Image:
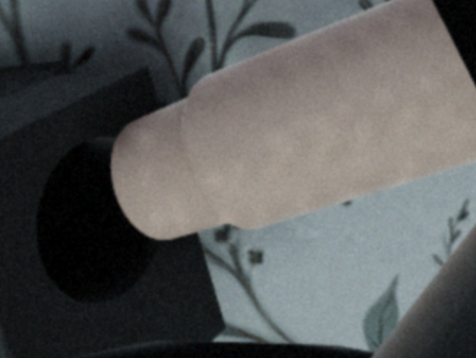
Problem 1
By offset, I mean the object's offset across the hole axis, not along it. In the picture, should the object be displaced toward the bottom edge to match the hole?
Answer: Yes
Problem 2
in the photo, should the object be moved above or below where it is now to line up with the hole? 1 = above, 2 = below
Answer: 2
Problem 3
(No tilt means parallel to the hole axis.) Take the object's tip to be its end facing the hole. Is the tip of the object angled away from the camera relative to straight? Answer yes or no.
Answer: no
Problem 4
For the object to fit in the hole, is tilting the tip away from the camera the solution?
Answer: Yes
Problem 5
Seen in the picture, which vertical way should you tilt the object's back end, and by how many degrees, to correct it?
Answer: Down, 14°
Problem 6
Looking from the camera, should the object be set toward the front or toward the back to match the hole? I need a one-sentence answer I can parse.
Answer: It should be set toward the front.
